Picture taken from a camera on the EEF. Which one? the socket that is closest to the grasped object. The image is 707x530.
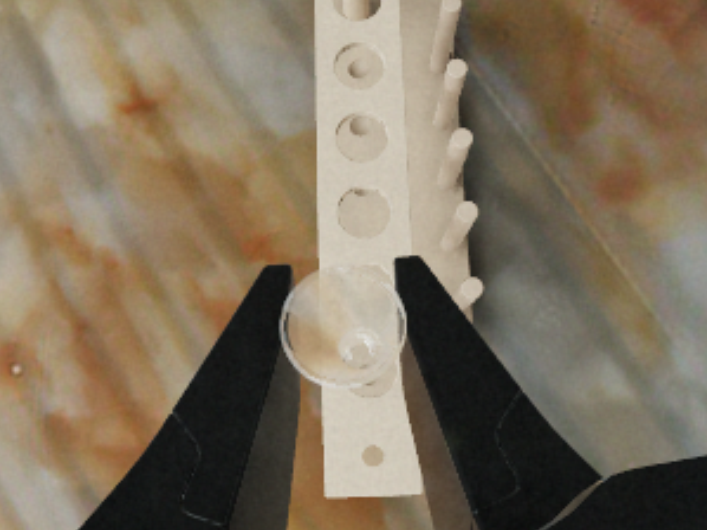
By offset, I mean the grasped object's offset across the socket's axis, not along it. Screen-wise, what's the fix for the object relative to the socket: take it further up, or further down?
Take it further down on the screen.

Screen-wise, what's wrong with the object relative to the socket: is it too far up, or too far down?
It's too far up on the screen.

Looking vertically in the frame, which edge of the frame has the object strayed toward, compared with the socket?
The top edge

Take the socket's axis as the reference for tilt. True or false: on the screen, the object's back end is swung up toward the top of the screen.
False

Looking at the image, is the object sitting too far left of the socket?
Yes

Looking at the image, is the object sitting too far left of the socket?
Yes
